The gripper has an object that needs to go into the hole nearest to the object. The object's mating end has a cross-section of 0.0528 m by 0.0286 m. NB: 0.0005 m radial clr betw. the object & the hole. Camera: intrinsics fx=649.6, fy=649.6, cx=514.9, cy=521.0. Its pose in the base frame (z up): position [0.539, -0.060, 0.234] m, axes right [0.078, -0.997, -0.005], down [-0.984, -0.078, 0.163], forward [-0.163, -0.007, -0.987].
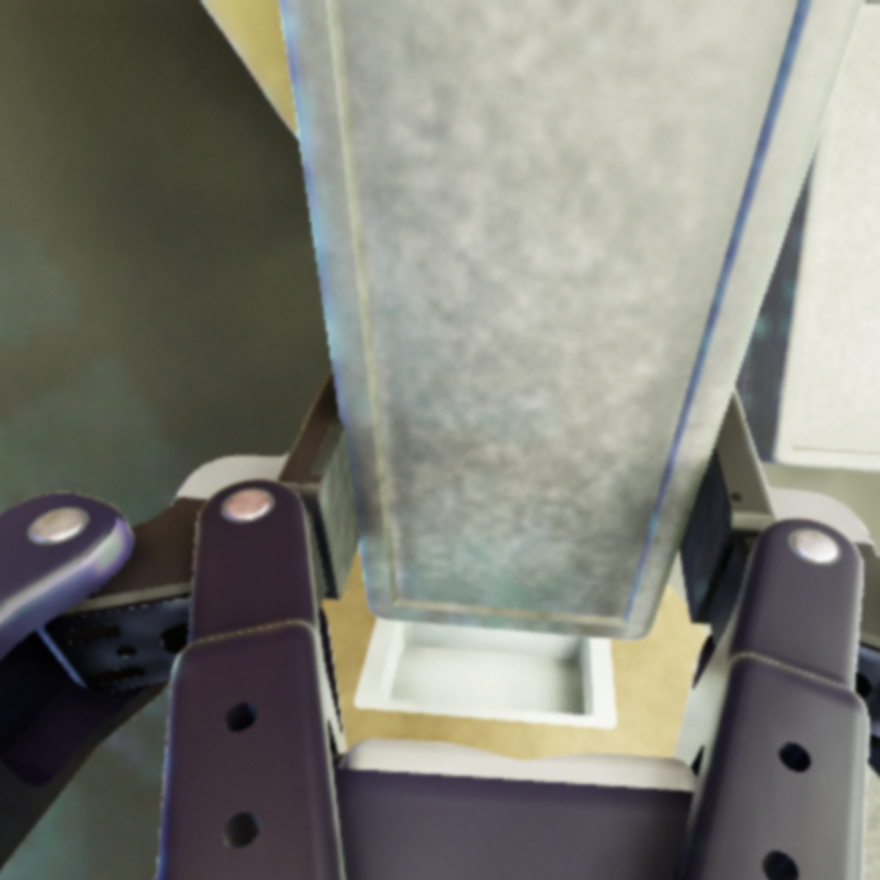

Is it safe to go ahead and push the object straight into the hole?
Not yet. Tilt the object's rear end 4 degrees farther from the camera, pivoting on its leading end. Move the object 0.0038 m left and 0.0151 m farther from the camera. Then slide it straight in.

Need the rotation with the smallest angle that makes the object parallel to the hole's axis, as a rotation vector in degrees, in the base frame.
[0, 4, 0]

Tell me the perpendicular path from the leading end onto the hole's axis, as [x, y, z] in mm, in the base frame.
[7.6, 3.8, -13.0]

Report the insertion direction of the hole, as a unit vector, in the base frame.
[-0.86, 0.00, -0.50]

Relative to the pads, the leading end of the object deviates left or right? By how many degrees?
1 degree left

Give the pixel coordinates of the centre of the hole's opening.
(490, 659)

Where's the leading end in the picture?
(512, 578)

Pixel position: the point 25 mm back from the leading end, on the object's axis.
(520, 483)

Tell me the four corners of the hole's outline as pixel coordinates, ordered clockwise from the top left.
(399, 610), (589, 625), (594, 716), (376, 699)

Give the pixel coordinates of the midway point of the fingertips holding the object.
(527, 399)

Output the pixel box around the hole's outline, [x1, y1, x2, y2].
[376, 610, 594, 716]

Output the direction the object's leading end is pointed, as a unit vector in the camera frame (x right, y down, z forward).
[-0.06, 0.72, 0.69]

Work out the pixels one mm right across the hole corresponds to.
3.8

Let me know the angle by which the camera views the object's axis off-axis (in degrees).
42

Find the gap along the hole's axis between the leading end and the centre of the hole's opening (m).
0.0456

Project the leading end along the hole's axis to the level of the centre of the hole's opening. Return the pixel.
(501, 709)

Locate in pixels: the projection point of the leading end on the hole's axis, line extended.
(498, 528)

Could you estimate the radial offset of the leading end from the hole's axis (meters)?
0.0156
